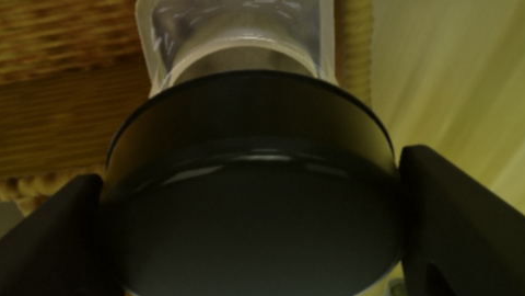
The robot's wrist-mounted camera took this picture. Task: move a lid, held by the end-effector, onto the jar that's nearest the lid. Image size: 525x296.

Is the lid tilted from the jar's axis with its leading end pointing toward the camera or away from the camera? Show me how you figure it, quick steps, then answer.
If it were straight, the lid would be seen about 43° from end-on
It's seen about 50° from end-on
Its tail end leans 50 - 43 = 7° away from the camera, so its leading end points toward the camera
So: Toward
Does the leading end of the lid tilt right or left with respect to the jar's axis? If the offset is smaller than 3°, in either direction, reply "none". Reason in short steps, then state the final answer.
Leading end at [252, 184]
10 mm back along its center line: [254, 239]
If it were straight, that would be at [255, 233]
The difference has a component of 1.1 px left
At about 7.19 px/mm, that's 1.1 / 7.19 = 0.2 mm
Its tail end leans asin(0.2 / 10) = 1° that way, so its leading end points right
So: none
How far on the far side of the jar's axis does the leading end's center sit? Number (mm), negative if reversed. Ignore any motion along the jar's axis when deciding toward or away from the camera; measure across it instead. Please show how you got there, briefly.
Leading end at [252, 184], jar at [246, 125]
Gap along the axis ≈ 18.3 mm
Pushed straight on, it lands at [247, 119]
Its miss has a component of 6.5 px toward the camera
Scale that way ≈ 4.35 px/mm
Offset = 6.5 / 4.35 = 1.5 mm
So: -1.5
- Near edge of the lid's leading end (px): [244, 66]
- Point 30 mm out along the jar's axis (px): [254, 250]
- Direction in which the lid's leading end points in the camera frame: [-0.05, -0.73, 0.68]
